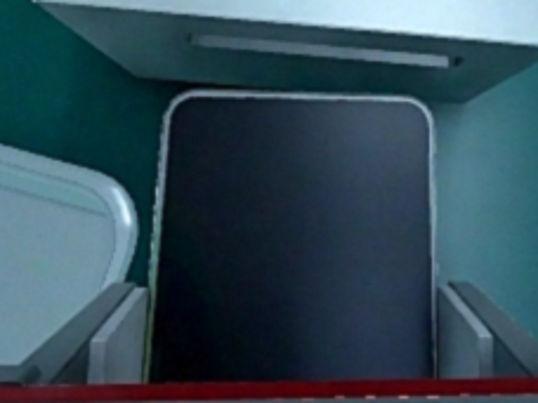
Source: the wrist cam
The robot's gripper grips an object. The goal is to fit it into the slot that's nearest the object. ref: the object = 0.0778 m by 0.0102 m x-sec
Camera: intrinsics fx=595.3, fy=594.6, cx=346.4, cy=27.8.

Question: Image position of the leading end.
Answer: (302, 92)
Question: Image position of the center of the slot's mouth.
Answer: (325, 51)
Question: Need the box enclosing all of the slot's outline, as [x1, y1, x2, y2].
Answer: [180, 32, 467, 67]
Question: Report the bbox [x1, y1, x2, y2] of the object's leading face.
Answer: [181, 87, 416, 97]
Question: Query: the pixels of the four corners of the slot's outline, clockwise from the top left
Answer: (180, 32), (467, 58), (455, 67), (189, 44)
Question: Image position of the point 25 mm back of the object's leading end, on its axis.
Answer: (299, 180)
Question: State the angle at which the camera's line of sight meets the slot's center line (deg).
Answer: 76
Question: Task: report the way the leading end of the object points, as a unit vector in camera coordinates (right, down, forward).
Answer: [0.01, -0.97, 0.24]
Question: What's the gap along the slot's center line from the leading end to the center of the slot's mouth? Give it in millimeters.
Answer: 12 mm
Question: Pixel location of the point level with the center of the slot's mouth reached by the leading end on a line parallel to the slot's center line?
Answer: (305, 53)
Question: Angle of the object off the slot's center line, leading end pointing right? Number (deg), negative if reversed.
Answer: -3
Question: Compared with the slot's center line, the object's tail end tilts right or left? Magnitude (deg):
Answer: 3 degrees right
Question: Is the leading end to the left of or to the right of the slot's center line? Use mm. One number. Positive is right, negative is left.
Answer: -6
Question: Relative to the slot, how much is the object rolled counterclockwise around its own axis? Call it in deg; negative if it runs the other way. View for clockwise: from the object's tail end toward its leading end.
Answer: -1
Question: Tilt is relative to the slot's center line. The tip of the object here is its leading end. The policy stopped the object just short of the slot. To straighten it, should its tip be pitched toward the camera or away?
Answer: Its tip should be pitched away from the camera.
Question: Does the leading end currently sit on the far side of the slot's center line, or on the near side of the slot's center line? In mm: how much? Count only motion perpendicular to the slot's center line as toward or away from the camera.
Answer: Hard to tell from this view: probably between 1 mm to the near side and 11 mm to the far side. I'd look again from closer, or from another side.
